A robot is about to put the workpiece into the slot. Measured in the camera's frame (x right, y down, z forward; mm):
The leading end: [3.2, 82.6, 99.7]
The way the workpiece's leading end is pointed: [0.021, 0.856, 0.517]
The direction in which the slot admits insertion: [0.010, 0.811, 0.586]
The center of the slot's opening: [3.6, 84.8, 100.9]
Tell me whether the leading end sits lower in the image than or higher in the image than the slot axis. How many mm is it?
0 mm
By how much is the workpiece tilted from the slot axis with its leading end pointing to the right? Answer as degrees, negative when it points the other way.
1
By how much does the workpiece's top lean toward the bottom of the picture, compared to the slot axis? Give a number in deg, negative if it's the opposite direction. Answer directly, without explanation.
-5
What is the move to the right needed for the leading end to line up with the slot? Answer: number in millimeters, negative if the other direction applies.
0
